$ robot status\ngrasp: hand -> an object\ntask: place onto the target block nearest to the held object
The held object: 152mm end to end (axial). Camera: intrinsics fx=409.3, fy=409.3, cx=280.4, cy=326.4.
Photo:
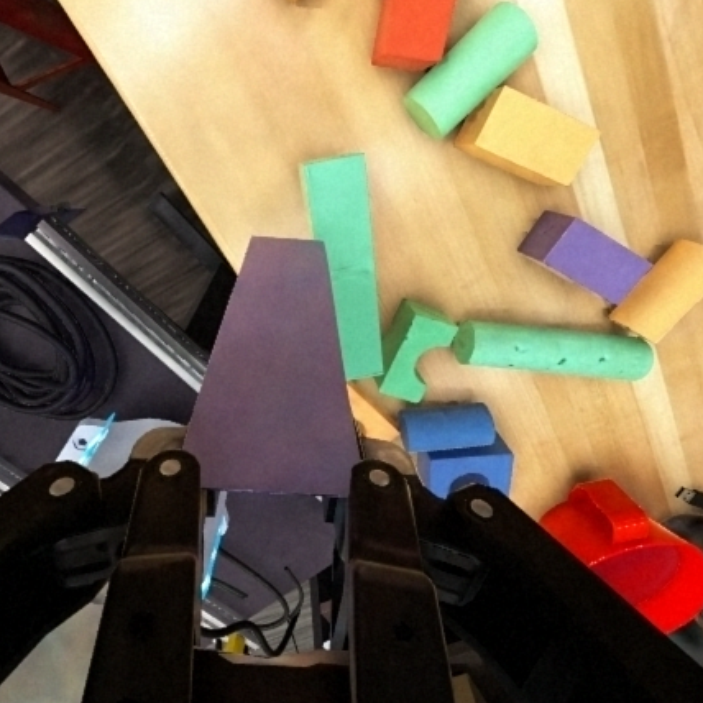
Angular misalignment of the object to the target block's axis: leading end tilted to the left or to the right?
Right
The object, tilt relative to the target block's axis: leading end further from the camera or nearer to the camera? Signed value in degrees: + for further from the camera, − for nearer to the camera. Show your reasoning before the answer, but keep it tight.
If it were straight, the object would be seen about 19° from end-on
It's seen about 27° from end-on
Its back end leans 27 - 19 = 8° further from the camera, so its leading end points nearer to the camera
Answer: -8
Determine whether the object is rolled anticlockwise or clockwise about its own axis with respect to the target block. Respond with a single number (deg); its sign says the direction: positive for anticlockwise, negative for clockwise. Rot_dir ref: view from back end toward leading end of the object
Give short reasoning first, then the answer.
Across its leading end, its midline runs from x=248, y=299 to x=315, y=304
Matched to the target block, that would run from x=248, y=307 to x=315, y=297
So it's rolled about 14° clockwise
Answer: -14
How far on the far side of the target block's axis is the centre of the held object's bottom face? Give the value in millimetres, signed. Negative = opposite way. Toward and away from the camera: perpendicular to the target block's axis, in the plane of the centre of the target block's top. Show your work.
Leading end at x=281, y=302, target block at x=347, y=280
Gap along the axis ≈ 44.4 mm
Pushed straight on, it lands at x=281, y=279
Its miss has a component of 19.6 px nearer to the camera
Scale that way ≈ 1.46 px/mm
Offset = 19.6 / 1.46 = 13.4 mm
Answer: -13.4
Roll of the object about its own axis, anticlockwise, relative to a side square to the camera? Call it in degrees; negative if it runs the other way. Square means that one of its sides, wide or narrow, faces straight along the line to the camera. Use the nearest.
-5
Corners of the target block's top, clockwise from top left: x=302, y=163, x=365, y=151, x=384, y=375, x=333, y=383
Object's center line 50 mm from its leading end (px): x=281, y=353
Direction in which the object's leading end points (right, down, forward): [0.00, -0.51, 0.86]
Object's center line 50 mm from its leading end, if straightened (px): x=282, y=339
